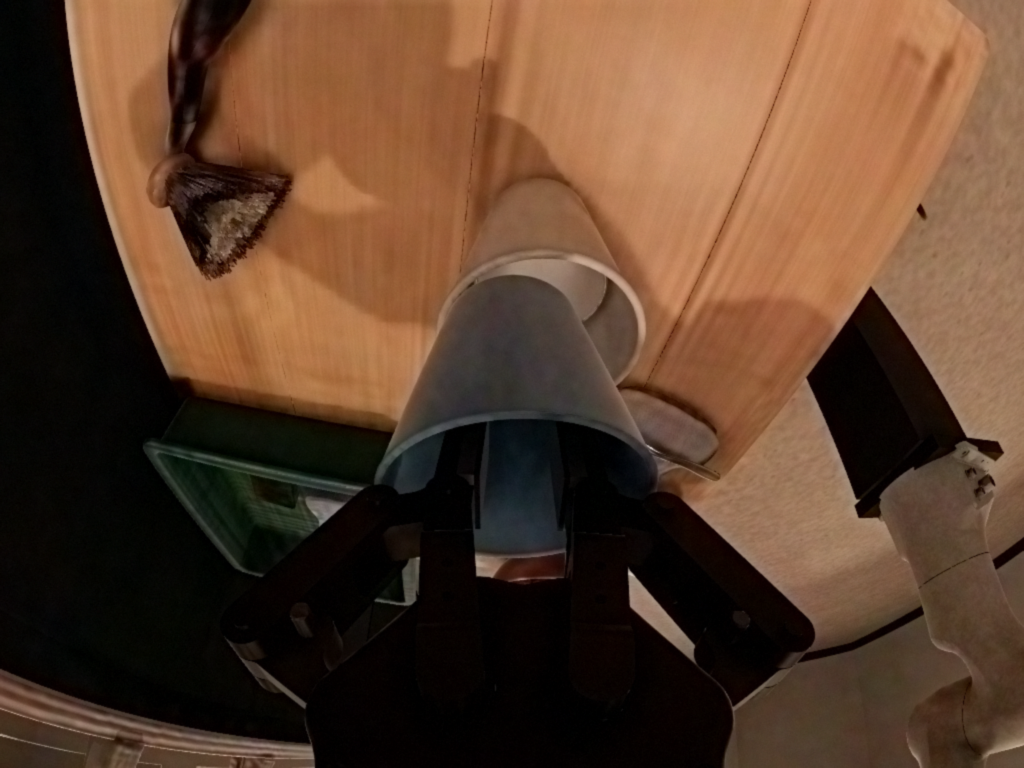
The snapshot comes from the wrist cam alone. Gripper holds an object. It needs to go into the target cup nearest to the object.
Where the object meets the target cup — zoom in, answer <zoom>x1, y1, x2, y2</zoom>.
<zoom>390, 30, 860, 500</zoom>
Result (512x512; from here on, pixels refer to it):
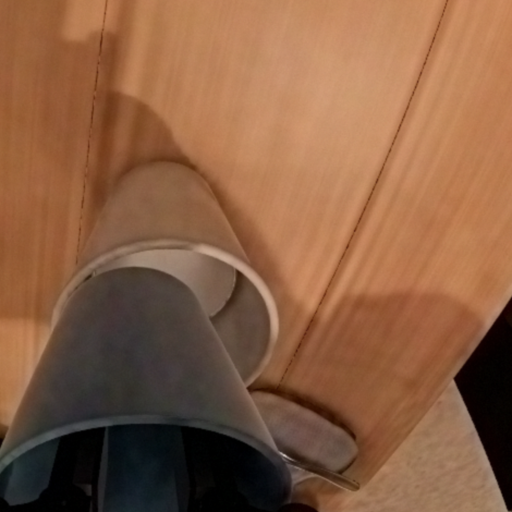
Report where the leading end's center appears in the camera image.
x=132, y=321
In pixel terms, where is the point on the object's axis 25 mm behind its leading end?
x=133, y=369
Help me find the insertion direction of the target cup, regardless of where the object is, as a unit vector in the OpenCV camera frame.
[0.04, -0.73, 0.68]
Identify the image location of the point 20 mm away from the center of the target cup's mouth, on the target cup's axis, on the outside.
x=164, y=379
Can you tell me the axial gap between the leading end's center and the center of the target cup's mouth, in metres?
0.0065
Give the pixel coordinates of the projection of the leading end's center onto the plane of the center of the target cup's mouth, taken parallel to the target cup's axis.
x=133, y=310
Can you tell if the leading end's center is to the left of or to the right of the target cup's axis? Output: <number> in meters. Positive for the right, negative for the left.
-0.0122
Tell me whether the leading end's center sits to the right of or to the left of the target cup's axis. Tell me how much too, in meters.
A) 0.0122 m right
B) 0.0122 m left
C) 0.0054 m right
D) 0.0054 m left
B
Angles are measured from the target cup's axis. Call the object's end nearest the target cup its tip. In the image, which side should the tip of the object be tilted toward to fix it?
Right
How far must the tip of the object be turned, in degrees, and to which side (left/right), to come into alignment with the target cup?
3 degrees, right
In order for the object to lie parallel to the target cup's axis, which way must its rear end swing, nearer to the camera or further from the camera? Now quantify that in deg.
0°
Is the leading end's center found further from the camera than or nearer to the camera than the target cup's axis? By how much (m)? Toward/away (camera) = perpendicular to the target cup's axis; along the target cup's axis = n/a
0.0163 m nearer
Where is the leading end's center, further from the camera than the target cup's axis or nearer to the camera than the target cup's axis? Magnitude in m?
0.0163 m nearer
